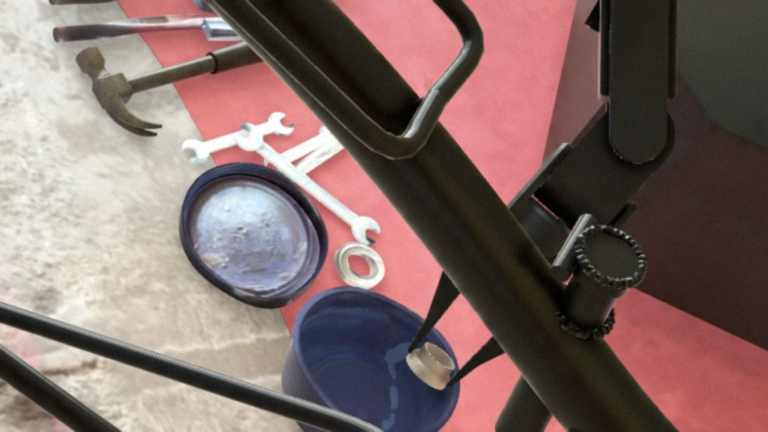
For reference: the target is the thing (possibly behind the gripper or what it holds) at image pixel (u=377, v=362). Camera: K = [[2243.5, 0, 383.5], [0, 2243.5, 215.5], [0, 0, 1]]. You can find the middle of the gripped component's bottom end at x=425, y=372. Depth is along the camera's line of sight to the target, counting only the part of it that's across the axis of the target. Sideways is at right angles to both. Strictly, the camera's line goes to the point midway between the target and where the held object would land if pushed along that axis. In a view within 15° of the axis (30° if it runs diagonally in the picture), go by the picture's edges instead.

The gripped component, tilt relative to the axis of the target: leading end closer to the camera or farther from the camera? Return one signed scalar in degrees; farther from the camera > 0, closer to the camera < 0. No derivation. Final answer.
-30
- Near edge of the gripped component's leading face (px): x=420, y=379
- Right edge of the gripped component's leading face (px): x=443, y=388
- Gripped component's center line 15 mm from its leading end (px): x=437, y=358
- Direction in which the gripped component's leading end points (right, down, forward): [-0.62, 0.73, 0.29]
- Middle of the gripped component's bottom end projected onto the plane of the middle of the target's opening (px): x=414, y=385
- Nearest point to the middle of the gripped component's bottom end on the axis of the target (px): x=388, y=349
